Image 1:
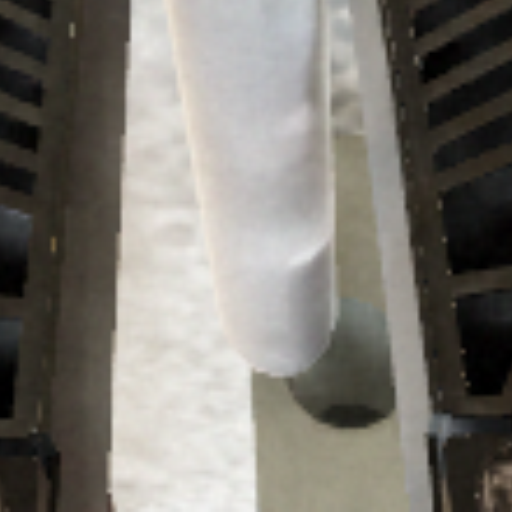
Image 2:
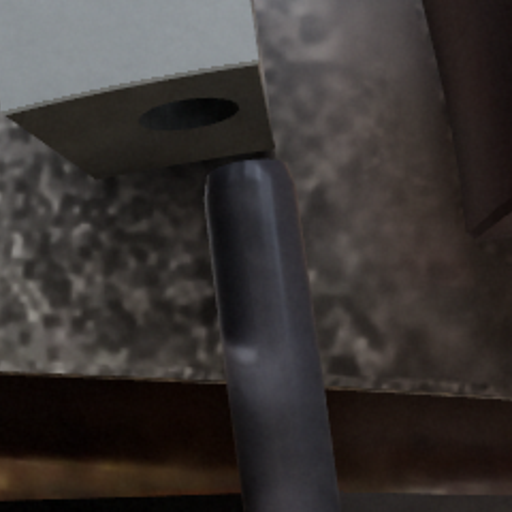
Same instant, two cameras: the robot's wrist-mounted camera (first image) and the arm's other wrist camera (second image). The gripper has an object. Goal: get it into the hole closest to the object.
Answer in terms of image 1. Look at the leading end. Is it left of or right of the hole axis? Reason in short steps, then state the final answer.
Leading end at (278, 321), hole at (346, 361)
Gap along the axis ≈ 11.9 mm
Pushed straight in, it lands at (283, 365)
Its miss has a component of 62.9 px left
Scale that way ≈ 7.15 px/mm
Offset = 62.9 / 7.15 = 8.8 mm
Answer: left
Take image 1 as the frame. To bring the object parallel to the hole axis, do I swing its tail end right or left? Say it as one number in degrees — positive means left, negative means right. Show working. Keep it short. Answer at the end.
Leading end at (278, 321)
50 mm back along its center line: (259, 120)
If it were straight, that would be at (254, 95)
The difference has a component of 3.5 px right
At about 8.74 px/mm, that's 3.5 / 8.74 = 0.4 mm
Its tail end leans asin(0.4 / 50) = 0° that way
Answer: 0
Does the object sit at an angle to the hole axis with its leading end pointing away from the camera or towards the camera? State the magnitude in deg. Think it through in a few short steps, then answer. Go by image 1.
If it were straight, the object would be seen about 28° from end-on
It's seen about 24° from end-on
Its tail end leans 28 - 24 = 4° towards the camera, so its leading end points away from the camera
Answer: away, 4 degrees
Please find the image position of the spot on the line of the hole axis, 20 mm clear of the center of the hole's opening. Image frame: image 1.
(341, 285)
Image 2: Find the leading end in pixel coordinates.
(247, 170)
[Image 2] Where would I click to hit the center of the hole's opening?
(188, 114)
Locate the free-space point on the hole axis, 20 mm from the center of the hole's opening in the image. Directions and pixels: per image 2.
(203, 224)
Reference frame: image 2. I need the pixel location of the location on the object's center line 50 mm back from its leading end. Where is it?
(285, 459)
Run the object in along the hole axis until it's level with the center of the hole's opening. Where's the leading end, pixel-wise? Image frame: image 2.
(238, 106)
